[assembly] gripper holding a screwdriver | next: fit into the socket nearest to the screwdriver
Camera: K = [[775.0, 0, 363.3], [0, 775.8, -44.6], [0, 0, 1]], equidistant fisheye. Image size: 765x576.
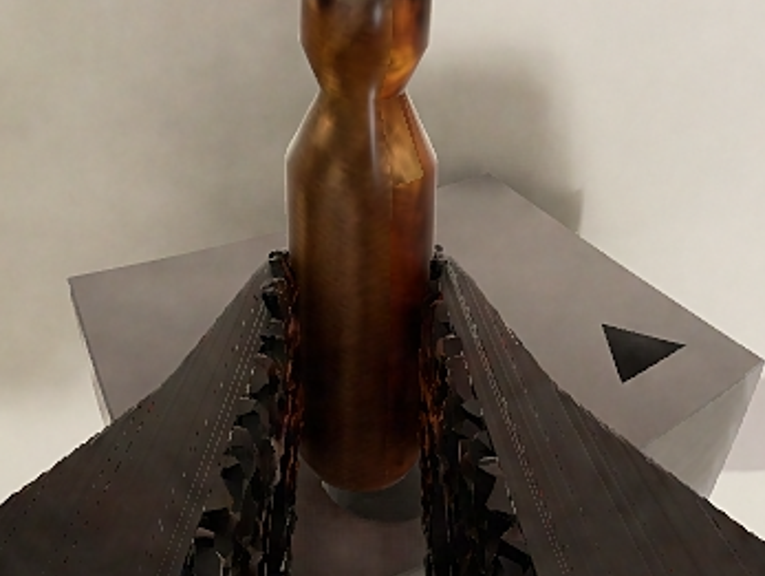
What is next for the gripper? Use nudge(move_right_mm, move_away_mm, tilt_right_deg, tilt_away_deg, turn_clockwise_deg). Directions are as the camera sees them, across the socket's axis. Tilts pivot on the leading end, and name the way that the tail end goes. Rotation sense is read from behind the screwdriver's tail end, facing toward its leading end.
nudge(3.8, 0.3, 0, -6, 0)
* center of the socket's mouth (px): (387, 470)
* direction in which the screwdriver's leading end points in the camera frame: [-0.01, 0.99, 0.12]
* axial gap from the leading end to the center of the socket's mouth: 4 mm
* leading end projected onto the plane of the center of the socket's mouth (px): (359, 471)
